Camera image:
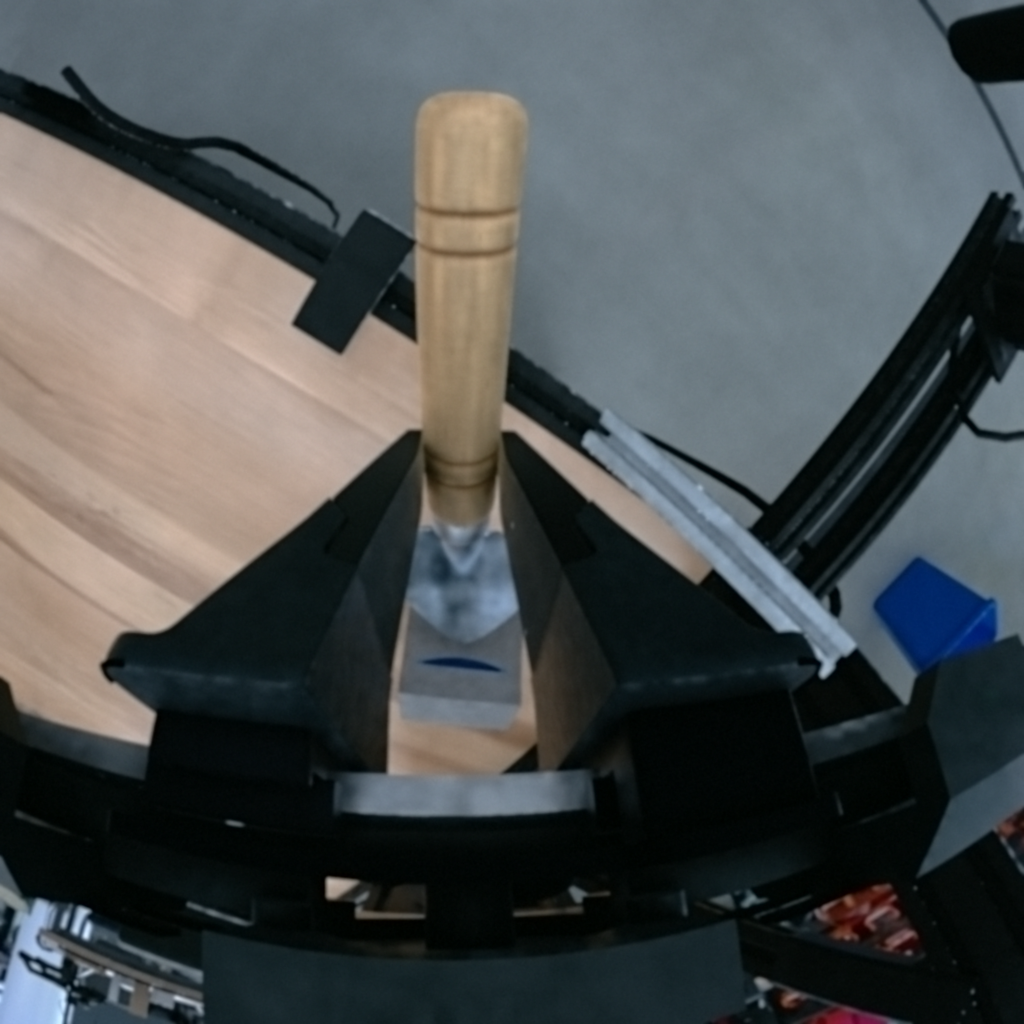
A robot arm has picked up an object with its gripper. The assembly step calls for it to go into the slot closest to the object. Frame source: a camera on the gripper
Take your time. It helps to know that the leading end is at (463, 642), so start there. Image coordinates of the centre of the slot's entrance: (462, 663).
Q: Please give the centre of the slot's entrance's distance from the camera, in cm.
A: 21.0 cm
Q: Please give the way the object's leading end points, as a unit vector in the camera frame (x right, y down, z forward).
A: [-0.08, 0.64, 0.76]
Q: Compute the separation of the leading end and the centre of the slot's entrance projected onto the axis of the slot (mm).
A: 14.3 mm
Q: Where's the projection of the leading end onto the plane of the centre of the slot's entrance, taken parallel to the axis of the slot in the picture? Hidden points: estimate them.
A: (460, 656)
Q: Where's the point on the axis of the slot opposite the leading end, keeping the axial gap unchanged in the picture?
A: (465, 649)
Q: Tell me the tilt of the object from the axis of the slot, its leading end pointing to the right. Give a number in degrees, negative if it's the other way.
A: 5
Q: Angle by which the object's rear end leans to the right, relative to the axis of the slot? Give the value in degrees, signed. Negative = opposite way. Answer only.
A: -5
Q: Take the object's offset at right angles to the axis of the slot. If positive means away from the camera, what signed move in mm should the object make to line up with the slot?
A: -2.8 mm
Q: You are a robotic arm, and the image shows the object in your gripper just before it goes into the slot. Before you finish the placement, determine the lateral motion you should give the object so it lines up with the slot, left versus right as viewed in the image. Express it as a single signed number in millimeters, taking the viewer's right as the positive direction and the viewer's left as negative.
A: +1.3 mm
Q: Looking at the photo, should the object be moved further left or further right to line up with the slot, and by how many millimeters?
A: Further right, 1.3 mm
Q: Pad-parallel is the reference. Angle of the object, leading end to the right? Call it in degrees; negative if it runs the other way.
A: 0
